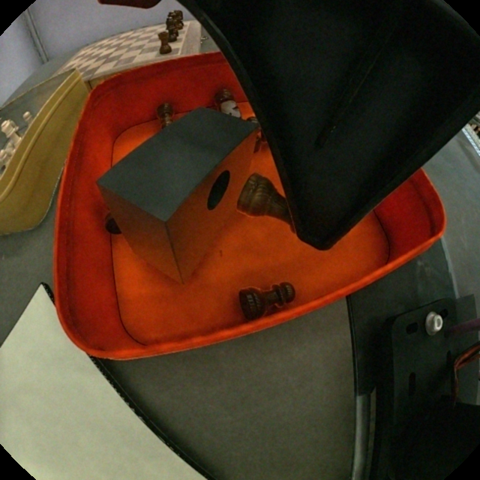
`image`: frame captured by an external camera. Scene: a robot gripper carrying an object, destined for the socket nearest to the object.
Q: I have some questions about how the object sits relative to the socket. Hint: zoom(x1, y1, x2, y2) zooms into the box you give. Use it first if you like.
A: zoom(190, 100, 330, 240)
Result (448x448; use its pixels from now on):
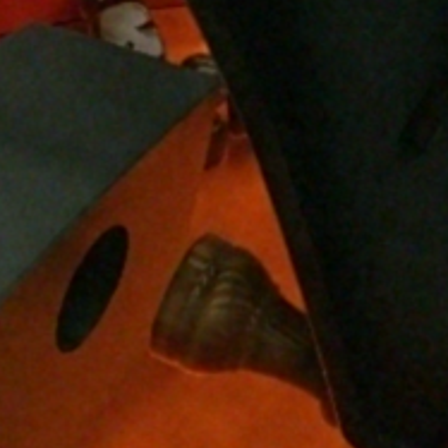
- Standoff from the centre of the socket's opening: 10.4 mm
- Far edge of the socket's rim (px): [113, 296]
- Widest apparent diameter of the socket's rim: 141 px
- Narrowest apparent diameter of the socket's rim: 45 px
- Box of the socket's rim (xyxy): [55, 224, 128, 353]
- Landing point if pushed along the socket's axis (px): [107, 259]

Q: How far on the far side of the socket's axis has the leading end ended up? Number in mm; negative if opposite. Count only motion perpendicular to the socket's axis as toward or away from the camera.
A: 0.0

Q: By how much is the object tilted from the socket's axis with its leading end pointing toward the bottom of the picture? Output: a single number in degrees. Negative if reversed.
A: 0

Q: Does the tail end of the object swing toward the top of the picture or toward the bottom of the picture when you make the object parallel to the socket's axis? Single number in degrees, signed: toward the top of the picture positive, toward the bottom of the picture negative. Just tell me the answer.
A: 0
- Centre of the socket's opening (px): [93, 289]
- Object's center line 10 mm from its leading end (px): [251, 327]
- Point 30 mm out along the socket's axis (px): [306, 392]
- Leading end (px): [179, 292]
